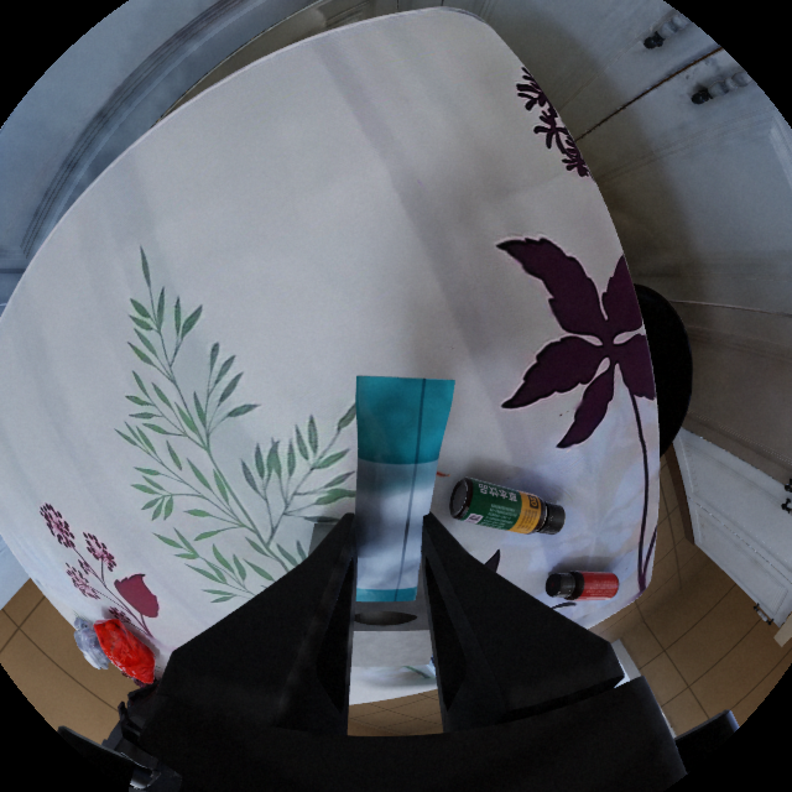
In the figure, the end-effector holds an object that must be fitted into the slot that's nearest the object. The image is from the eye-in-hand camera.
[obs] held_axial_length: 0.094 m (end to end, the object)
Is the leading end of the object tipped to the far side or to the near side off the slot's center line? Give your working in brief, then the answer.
If it were straight, the object would be seen about 39° from end-on
It's seen about 34° from end-on
Its tail end leans 39 - 34 = 5° to the near side, so its leading end points to the far side
Answer: far side

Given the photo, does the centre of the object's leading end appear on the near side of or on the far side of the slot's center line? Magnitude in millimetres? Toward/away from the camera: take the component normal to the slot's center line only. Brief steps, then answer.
Leading end at [383, 600], slot at [383, 618]
Gap along the axis ≈ 16.8 mm
Pushed straight in, it lands at [381, 623]
Its miss has a component of 5.0 px to the near side
Scale that way ≈ 1.71 px/mm
Offset = 5.0 / 1.71 = 2.9 mm
Answer: near side, 2.9 mm

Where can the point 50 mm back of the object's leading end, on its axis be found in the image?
[393, 512]

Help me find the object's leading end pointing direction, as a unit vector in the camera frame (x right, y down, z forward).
[-0.08, 0.93, 0.35]
